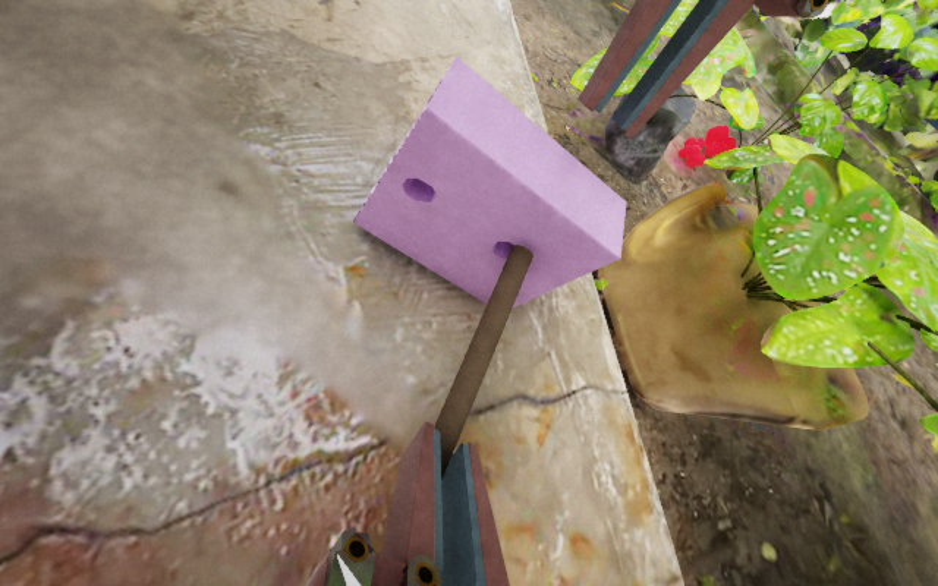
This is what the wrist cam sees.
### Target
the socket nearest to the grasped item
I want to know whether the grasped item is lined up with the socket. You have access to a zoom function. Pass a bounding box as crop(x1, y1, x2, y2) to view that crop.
crop(450, 200, 600, 350)
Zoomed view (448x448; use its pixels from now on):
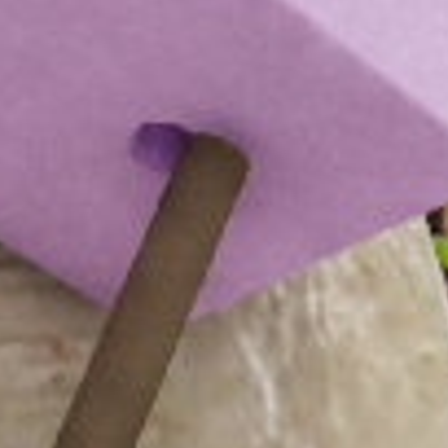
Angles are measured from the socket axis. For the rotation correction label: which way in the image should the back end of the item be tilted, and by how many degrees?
Right, 6°
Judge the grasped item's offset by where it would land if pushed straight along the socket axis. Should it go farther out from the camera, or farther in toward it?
Farther out from the camera, 5 mm.
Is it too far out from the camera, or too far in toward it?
Too far in toward the camera, 5 mm.
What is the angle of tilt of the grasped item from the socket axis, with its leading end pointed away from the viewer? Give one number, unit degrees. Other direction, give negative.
-8
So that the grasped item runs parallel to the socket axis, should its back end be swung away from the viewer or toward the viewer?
toward
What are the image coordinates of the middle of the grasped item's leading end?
(218, 152)
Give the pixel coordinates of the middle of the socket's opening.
(173, 152)
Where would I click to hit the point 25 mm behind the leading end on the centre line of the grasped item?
(168, 270)
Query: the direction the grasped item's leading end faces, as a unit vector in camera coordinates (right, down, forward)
[0.39, -0.84, 0.38]
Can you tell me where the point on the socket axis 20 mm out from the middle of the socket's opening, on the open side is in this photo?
(147, 239)
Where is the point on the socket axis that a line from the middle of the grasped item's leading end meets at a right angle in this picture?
(171, 158)
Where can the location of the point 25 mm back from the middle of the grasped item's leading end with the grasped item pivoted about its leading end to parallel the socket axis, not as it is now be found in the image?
(186, 266)
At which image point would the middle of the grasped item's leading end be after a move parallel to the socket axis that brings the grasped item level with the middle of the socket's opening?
(219, 146)
